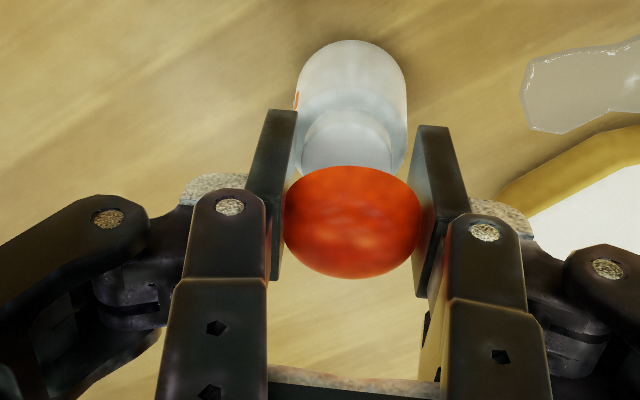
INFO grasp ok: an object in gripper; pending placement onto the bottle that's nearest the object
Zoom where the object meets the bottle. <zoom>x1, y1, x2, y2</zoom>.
<zoom>190, 30, 480, 320</zoom>
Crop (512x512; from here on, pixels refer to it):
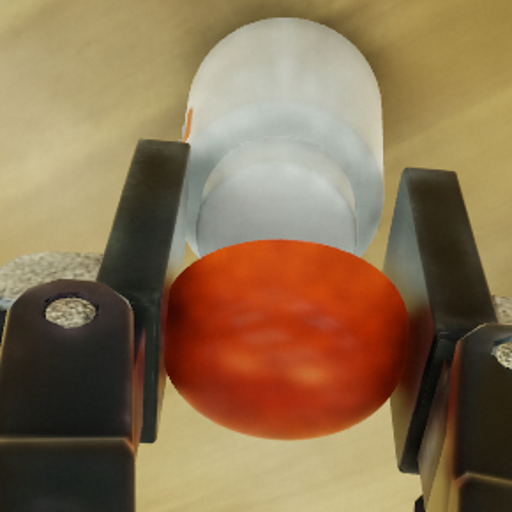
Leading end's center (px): (284, 320)
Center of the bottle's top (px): (275, 239)
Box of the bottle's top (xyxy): [194, 163, 357, 308]
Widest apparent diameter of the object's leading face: 246 px
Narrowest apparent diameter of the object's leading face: 153 px
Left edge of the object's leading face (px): (162, 313)
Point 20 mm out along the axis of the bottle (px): (270, 315)
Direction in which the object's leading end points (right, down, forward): [0.08, -0.77, 0.63]

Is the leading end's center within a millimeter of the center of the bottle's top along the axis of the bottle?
No
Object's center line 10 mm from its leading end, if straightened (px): (282, 366)
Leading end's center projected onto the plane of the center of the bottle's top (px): (287, 254)

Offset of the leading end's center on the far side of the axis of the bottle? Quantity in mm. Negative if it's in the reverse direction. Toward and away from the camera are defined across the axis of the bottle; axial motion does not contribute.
2

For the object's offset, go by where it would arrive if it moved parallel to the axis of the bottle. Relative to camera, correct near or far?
Near

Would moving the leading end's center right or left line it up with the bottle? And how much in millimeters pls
2 mm left

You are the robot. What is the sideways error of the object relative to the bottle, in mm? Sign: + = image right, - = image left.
+2 mm

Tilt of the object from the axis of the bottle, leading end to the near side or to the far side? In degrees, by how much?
20° to the near side

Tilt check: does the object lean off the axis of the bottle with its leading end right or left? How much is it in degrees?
0°
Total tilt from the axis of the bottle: 20°
